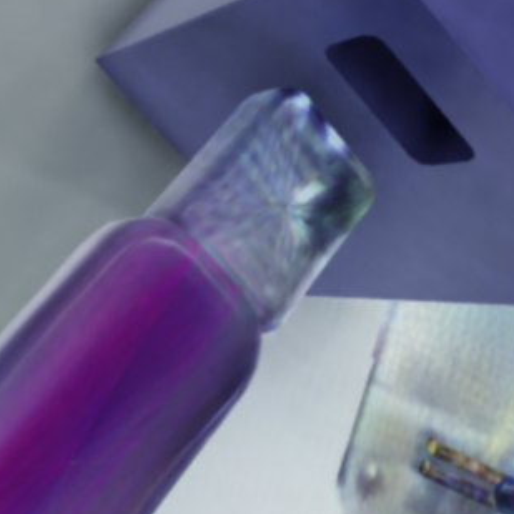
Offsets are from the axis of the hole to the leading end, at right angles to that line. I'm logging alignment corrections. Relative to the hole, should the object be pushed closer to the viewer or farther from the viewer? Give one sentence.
It should be pushed closer to the viewer.
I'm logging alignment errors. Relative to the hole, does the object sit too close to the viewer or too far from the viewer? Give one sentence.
It sits too far from the viewer.
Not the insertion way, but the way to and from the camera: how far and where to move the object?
9.1 mm closer to the camera
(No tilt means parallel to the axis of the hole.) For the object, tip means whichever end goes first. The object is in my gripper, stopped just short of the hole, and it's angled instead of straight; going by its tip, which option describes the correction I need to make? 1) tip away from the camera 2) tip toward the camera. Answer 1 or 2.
2
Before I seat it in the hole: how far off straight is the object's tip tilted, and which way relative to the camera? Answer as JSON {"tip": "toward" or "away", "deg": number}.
{"tip": "away", "deg": 4}
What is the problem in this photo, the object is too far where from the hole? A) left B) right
A
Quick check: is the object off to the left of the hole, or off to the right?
It's off to the left.
